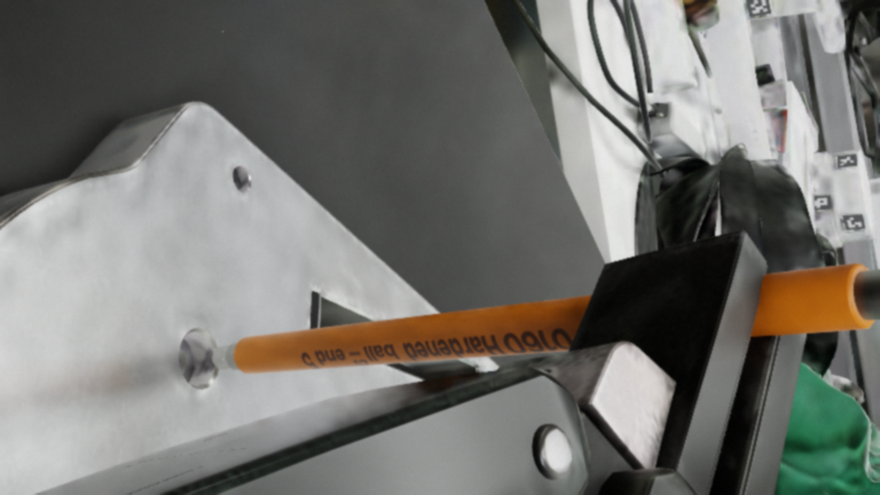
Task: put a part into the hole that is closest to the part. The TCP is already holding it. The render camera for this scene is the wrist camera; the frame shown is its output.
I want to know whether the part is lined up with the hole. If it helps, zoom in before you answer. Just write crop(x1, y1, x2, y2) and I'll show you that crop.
crop(110, 220, 320, 430)
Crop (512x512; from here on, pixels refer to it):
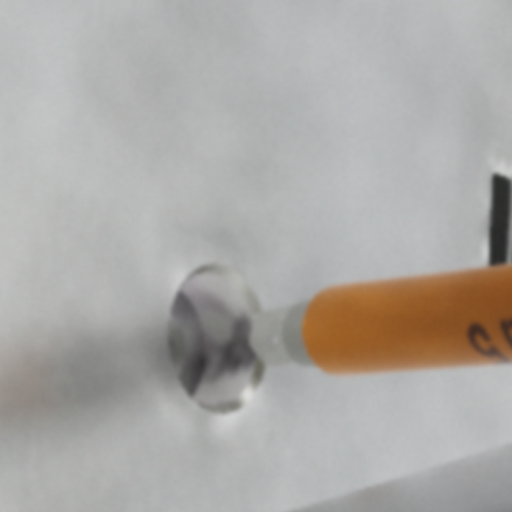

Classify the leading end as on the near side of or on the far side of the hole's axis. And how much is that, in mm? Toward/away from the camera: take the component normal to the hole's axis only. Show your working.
Leading end at (268, 337), hole at (219, 338)
Gap along the axis ≈ 5.0 mm
Pushed straight in, it lands at (223, 343)
Its miss has a component of 4.0 px to the far side
Scale that way ≈ 7.49 px/mm
Offset = 4.0 / 7.49 = 0.5 mm
=> Far side, 0.5 mm

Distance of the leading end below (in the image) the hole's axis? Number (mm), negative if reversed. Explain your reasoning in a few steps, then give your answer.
Leading end at (268, 337), hole at (219, 338)
Gap along the axis ≈ 5.0 mm
Pushed straight in, it lands at (223, 343)
Its miss has a component of 5.6 px toward the bottom of the picture
Scale that way ≈ 11.43 px/mm
Offset = 5.6 / 11.43 = 0.5 mm
=> 0.5

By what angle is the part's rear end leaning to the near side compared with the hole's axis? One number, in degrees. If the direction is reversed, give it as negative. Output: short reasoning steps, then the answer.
If it were straight, the part would be seen about 51° from end-on
It's seen about 31° from end-on
Its rear end leans 51 - 31 = 20° to the near side, so its leading end points to the far side
=> 20

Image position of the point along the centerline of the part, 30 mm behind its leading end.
(470, 317)

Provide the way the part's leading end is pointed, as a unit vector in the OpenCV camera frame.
[-0.68, 0.13, 0.72]

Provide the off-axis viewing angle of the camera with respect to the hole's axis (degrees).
50°

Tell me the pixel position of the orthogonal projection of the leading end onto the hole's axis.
(264, 332)
